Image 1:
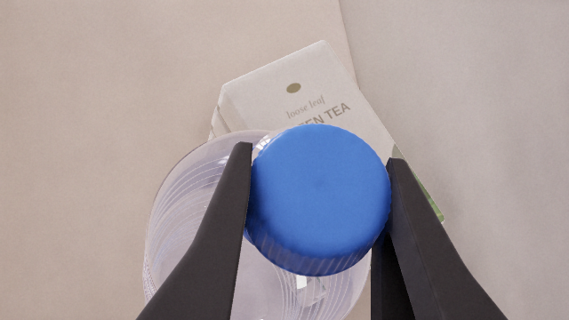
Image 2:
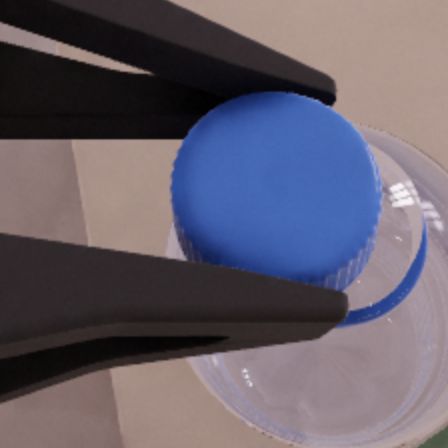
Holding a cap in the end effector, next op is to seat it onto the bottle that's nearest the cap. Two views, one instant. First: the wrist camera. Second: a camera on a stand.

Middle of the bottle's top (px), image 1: (302,177)
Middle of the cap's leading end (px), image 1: (311,208)
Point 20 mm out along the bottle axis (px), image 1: (326,144)
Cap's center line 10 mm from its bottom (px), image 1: (319,191)
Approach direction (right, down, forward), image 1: [-0.20, 0.36, 0.91]
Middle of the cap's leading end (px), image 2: (273,211)
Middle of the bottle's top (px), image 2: (333,215)
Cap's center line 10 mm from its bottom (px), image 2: (273,188)
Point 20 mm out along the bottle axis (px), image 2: (338,180)
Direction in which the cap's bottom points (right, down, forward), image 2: [0.18, 0.49, 0.86]
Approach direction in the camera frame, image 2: [0.23, 0.40, 0.89]
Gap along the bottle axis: 5.8 mm
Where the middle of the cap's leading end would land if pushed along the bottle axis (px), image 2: (274,220)
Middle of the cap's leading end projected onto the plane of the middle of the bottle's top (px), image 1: (305,216)
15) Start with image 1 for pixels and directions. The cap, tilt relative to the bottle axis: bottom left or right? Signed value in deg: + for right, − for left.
5
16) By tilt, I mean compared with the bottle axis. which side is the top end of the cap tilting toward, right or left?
left
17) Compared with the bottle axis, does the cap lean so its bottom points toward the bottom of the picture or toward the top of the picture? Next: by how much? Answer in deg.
3° down
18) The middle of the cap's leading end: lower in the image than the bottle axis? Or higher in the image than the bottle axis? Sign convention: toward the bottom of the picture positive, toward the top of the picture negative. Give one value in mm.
9.0
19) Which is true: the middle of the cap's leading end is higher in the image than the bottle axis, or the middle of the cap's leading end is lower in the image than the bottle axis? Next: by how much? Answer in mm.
9.0 mm lower
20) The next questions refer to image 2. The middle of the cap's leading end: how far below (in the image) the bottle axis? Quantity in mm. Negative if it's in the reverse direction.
0.4
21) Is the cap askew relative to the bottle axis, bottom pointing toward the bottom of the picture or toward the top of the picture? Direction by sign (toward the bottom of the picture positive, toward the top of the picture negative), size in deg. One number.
5
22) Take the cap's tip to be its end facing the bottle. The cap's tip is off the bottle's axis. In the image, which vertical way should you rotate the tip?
Up
